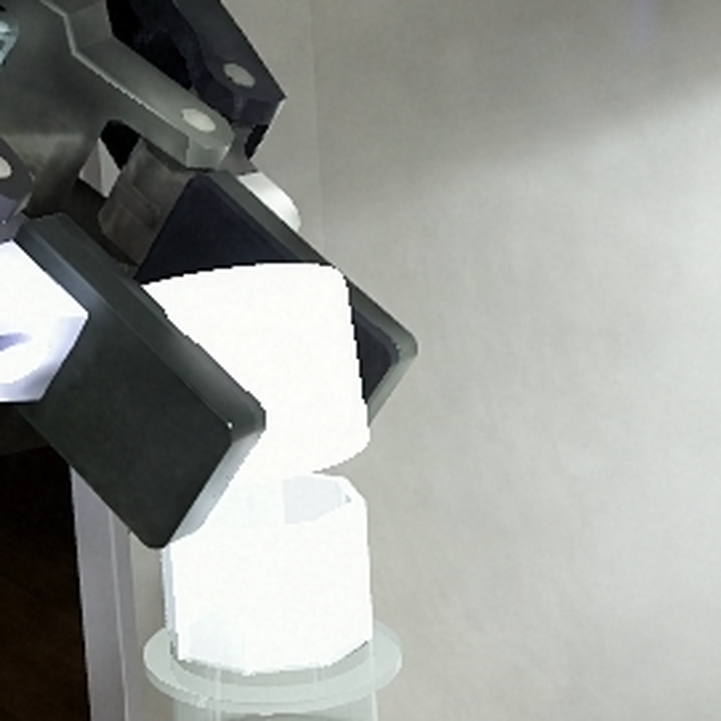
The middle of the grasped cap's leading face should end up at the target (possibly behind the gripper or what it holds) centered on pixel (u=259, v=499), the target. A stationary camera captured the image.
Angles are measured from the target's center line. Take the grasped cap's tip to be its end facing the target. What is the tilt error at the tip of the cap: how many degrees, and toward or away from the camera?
3° toward the camera

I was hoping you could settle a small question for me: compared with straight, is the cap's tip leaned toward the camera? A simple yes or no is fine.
Yes

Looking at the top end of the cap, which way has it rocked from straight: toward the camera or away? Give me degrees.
Away from the camera, 3°

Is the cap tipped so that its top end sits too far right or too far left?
left

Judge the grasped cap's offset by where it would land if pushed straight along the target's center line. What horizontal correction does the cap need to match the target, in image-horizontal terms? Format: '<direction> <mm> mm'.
right 1.5 mm
